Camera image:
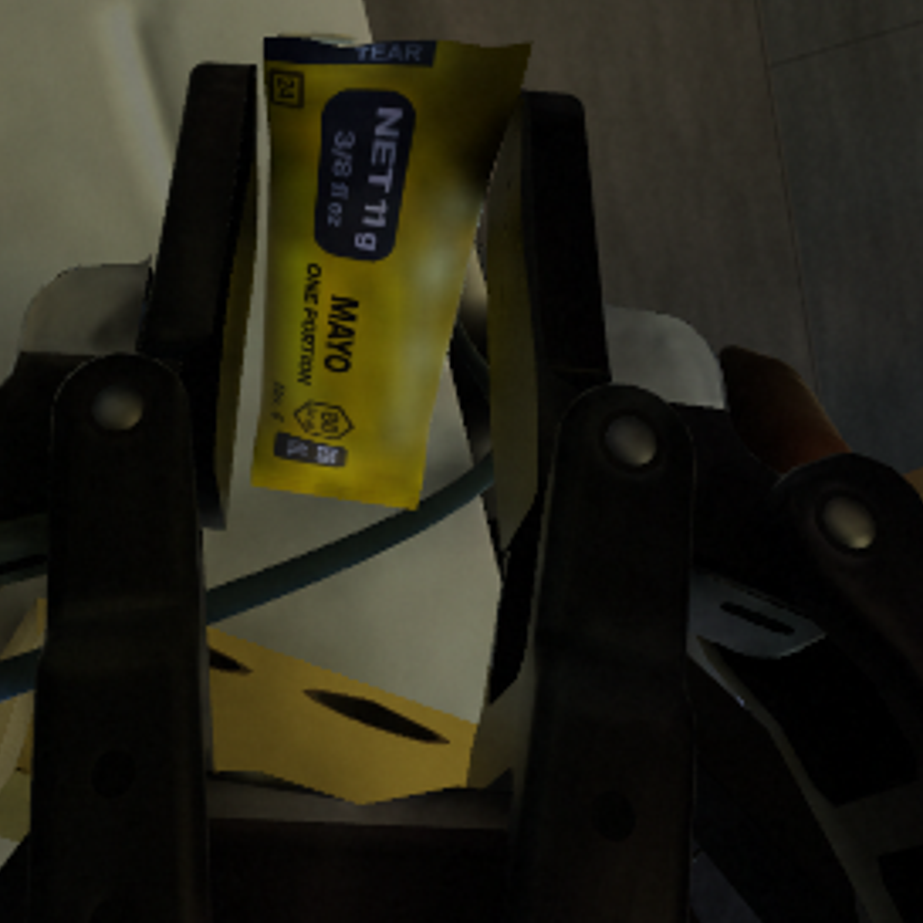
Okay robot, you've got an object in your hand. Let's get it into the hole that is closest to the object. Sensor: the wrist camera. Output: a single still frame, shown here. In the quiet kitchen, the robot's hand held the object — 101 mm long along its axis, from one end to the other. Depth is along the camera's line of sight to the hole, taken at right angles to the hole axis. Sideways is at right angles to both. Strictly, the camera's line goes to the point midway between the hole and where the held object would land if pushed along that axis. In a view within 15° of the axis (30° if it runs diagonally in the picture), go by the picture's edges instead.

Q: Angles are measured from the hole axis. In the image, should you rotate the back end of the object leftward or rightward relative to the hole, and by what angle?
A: Rightward, 16°
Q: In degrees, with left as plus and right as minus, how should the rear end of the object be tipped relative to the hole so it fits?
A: -16°
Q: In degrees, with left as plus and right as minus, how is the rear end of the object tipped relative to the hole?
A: +16°
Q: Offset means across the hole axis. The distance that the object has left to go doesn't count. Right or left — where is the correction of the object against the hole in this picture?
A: Left
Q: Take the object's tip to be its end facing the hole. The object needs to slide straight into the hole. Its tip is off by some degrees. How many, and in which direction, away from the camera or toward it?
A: 19 degrees, away from the camera.
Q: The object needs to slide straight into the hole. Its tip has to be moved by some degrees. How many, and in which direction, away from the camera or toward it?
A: 19 degrees, toward the camera.
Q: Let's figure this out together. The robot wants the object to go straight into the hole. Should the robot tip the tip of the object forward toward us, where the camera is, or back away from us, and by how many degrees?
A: Forward toward us, 19 degrees.
